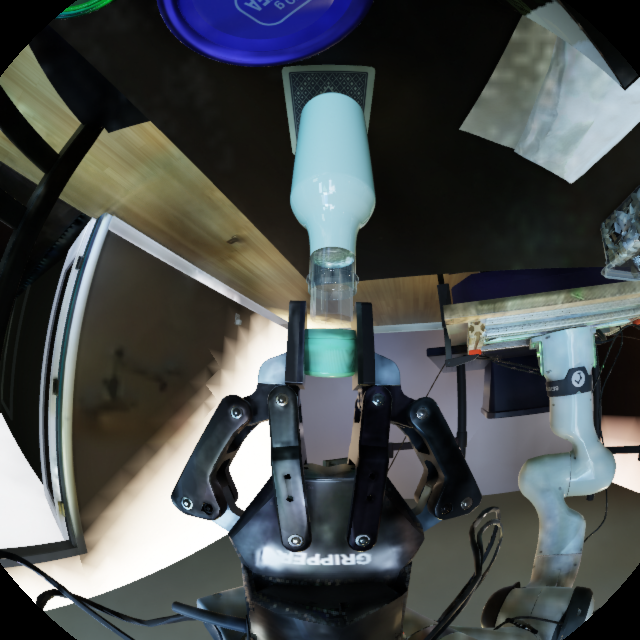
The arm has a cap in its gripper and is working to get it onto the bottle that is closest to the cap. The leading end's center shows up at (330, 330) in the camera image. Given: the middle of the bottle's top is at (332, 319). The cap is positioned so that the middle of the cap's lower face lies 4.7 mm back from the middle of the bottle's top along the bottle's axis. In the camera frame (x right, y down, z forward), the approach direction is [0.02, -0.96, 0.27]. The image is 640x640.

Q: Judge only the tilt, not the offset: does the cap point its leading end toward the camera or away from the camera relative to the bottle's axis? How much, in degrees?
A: toward, 10°
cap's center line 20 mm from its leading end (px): (328, 373)
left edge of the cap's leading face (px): (302, 329)
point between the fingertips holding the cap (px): (330, 308)
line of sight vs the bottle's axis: 74°
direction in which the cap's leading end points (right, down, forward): [0.03, -0.99, 0.10]
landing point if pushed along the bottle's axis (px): (330, 320)
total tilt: 10°
